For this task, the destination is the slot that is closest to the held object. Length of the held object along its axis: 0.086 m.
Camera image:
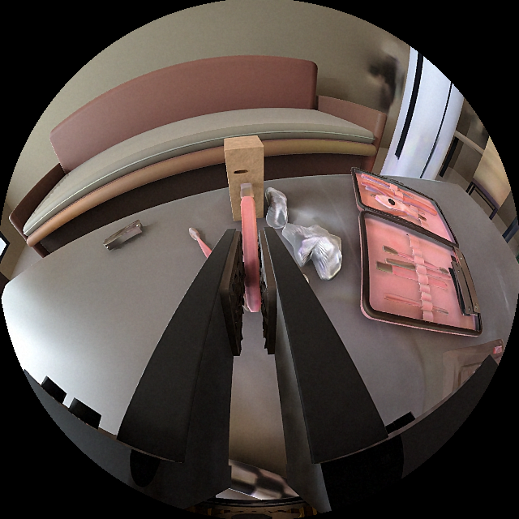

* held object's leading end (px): (246,183)
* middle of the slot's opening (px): (241,171)
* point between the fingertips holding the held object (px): (251,255)
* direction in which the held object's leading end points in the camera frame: [-0.08, -0.89, 0.45]
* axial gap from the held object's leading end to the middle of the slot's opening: 2.6 mm
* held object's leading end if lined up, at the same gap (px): (241,173)
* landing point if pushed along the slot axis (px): (246,182)
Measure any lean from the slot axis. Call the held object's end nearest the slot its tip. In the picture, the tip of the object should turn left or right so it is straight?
left
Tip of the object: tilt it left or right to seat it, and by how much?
Left by 6°
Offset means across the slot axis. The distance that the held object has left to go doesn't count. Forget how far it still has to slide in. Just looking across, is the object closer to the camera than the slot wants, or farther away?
farther away
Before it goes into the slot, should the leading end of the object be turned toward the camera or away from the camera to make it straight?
away
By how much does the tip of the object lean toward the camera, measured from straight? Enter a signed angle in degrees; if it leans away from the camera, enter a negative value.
8°
